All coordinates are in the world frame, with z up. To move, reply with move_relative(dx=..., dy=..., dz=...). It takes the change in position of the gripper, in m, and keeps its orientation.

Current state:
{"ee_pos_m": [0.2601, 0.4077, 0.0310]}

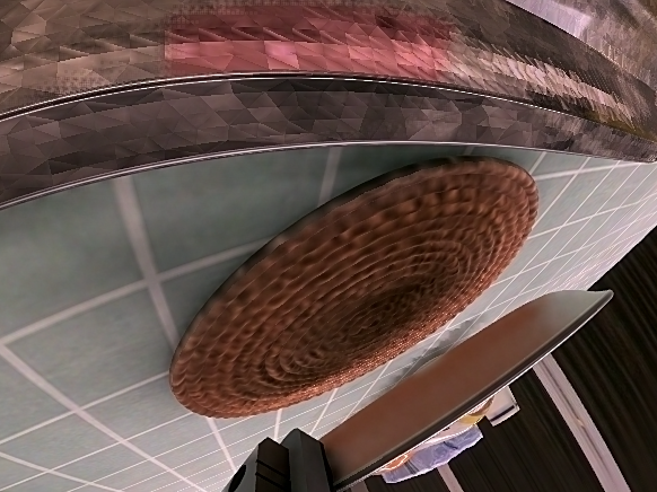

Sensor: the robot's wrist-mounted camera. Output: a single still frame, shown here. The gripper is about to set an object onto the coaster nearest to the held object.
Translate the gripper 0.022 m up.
move_relative(dx=0.0000, dy=0.0000, dz=0.0220)
